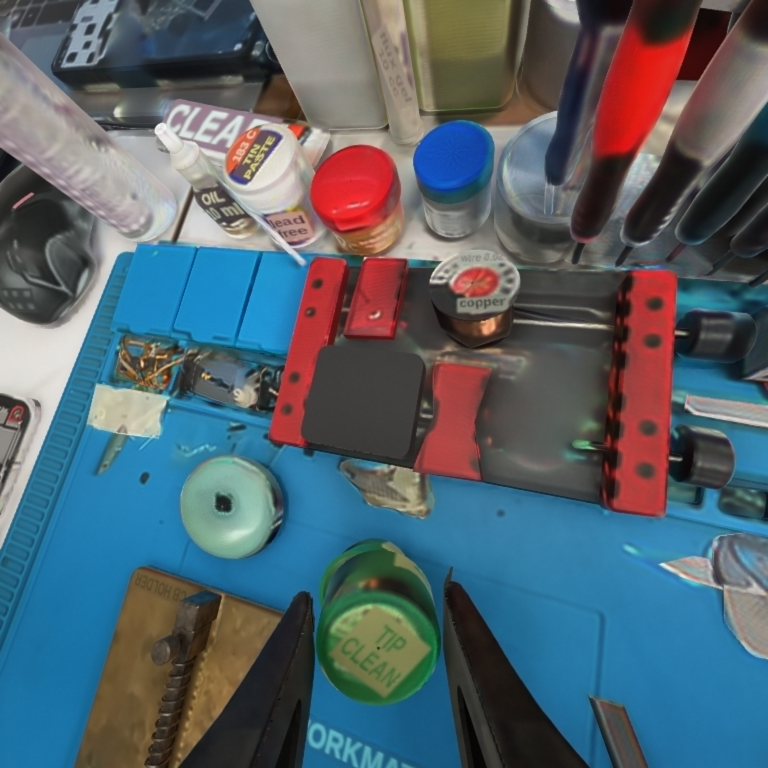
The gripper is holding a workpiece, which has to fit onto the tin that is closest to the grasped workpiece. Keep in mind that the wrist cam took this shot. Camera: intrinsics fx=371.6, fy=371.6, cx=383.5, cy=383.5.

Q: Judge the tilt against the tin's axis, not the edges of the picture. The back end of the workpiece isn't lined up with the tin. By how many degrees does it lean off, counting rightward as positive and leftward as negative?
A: +14°
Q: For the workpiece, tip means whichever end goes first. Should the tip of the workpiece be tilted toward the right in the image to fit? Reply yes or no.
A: yes
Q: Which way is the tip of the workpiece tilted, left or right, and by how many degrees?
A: Left, 14 degrees
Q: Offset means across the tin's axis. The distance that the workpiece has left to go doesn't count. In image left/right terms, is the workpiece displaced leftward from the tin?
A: No
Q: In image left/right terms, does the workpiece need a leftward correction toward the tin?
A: Yes
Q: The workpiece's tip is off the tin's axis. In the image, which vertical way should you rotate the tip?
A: Down
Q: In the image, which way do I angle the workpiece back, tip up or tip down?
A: Tip down
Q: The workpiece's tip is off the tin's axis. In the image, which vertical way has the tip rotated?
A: Up
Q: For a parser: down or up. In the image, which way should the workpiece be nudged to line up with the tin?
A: down
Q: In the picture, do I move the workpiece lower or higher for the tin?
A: Move it lower in the picture.
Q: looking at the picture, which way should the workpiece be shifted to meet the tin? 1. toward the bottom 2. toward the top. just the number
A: 1
